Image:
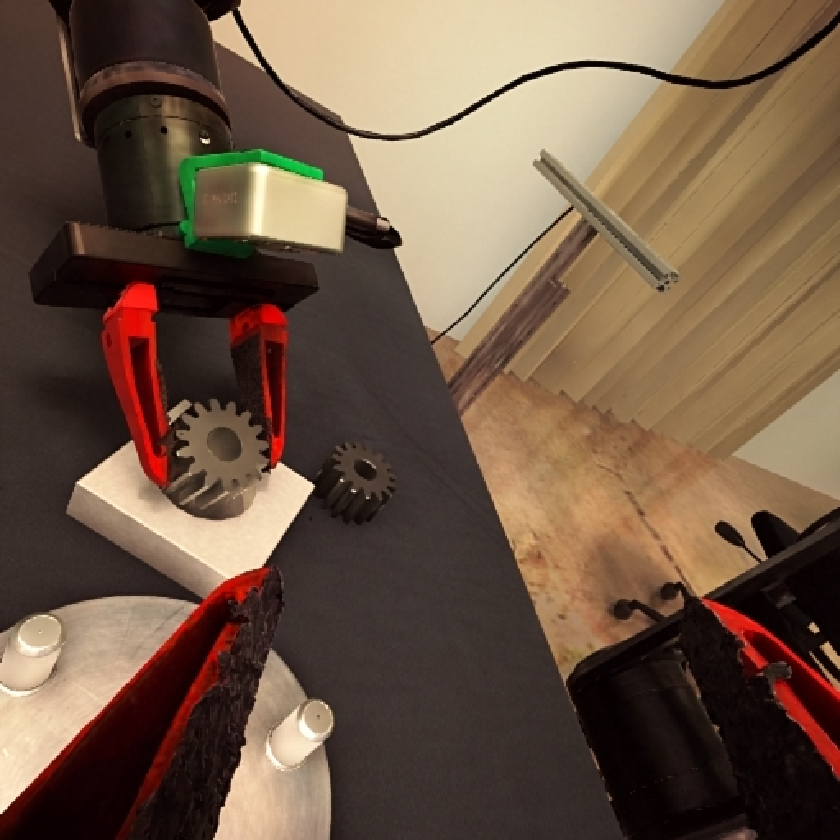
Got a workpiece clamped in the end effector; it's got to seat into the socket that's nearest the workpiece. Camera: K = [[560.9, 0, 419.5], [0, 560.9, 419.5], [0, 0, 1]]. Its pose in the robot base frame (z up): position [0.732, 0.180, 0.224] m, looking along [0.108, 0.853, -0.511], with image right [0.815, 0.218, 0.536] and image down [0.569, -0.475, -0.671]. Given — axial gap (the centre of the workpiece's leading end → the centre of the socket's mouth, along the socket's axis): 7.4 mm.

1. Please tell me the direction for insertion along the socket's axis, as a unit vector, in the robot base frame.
[0.00, 0.00, -1.00]
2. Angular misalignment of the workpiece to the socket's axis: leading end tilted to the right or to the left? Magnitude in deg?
left, 13.4°
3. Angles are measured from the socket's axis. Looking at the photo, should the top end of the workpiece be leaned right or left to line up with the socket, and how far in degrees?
Left, 13.4°
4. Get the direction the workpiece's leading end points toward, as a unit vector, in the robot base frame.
[-0.28, 0.20, -0.94]
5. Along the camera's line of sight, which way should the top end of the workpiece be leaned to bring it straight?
Away from the camera
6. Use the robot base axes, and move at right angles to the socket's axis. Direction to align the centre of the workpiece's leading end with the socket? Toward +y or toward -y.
+y
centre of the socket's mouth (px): [208, 480]
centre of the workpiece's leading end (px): [198, 463]
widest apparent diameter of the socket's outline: 101 px
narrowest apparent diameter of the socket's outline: 73 px
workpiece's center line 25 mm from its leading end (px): [225, 444]
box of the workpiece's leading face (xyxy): [150, 420, 241, 509]
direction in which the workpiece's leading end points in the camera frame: [-0.69, 0.38, 0.62]
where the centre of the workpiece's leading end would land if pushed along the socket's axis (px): [193, 474]
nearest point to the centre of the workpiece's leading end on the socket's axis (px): [214, 469]
